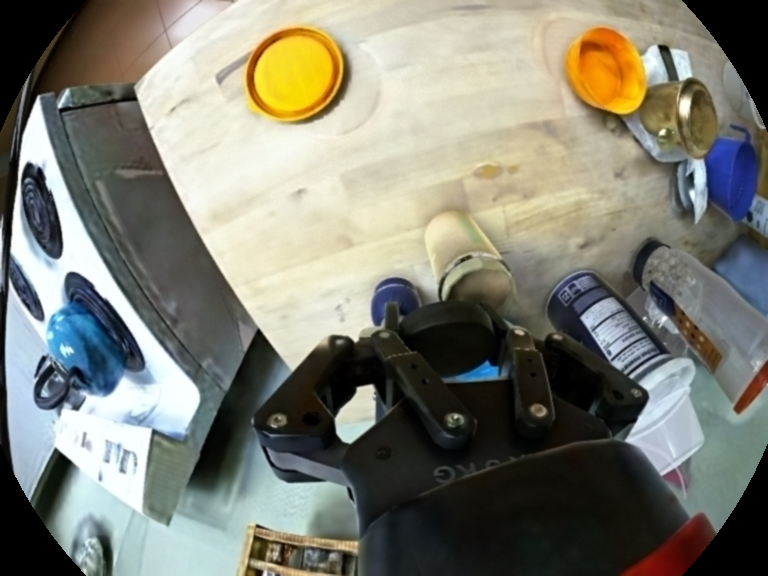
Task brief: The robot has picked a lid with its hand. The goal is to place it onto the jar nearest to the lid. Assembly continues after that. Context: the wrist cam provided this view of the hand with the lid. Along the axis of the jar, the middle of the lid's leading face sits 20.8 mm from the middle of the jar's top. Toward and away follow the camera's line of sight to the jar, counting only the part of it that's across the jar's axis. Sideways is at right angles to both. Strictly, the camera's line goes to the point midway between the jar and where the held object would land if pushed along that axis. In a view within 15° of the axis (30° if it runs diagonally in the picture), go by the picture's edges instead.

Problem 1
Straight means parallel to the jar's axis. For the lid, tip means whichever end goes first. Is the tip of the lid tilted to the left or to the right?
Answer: The tip is tilted to the right.

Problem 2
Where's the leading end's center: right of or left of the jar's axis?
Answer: Left

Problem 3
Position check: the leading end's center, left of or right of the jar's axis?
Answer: Left

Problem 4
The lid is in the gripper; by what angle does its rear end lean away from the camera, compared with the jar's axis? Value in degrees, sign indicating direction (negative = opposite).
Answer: +9
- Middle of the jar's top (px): (481,299)
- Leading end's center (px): (444,333)
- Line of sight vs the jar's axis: 39°
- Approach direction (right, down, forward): [0.03, -0.54, 0.84]
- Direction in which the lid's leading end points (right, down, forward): [0.02, -0.68, 0.73]
